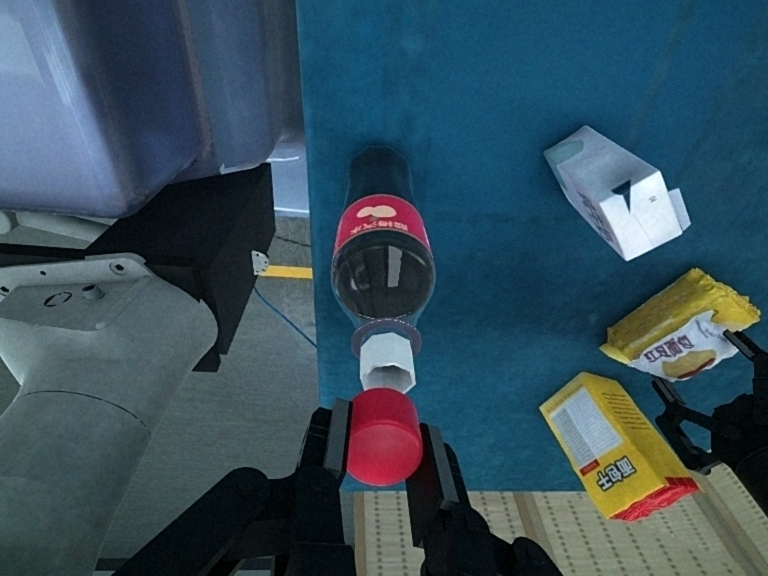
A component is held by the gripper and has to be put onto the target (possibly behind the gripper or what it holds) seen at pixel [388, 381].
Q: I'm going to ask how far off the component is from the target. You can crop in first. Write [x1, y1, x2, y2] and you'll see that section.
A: [300, 310, 510, 520]
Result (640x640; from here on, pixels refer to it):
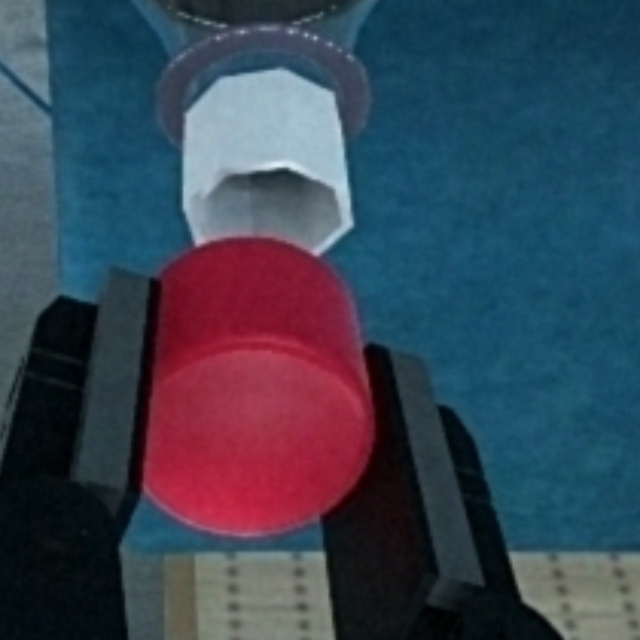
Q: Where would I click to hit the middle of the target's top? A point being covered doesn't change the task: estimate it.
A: [268, 216]
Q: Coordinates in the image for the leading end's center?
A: [246, 332]
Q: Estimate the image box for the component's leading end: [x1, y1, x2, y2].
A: [134, 236, 357, 423]
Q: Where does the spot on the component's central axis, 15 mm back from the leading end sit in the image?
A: [248, 411]
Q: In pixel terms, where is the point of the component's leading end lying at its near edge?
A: [241, 236]
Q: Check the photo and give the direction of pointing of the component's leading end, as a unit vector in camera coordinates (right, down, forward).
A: [-0.03, -0.31, 0.95]
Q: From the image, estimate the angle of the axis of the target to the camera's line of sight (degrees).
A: 52
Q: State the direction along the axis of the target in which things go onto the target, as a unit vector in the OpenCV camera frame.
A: [-0.03, -0.62, 0.78]
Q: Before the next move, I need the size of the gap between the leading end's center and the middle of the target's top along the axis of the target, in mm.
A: 15.7
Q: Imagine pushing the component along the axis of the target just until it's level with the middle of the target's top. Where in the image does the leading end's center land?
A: [243, 236]
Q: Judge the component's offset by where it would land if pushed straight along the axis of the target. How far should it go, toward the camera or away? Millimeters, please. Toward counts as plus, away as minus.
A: +4.4 mm
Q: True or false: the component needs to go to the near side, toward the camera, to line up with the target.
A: True
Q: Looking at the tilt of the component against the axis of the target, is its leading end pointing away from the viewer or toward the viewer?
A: away
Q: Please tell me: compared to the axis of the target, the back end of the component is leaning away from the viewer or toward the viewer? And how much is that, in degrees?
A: 20 degrees toward
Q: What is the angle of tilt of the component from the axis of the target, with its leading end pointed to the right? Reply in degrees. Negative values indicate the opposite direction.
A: -1
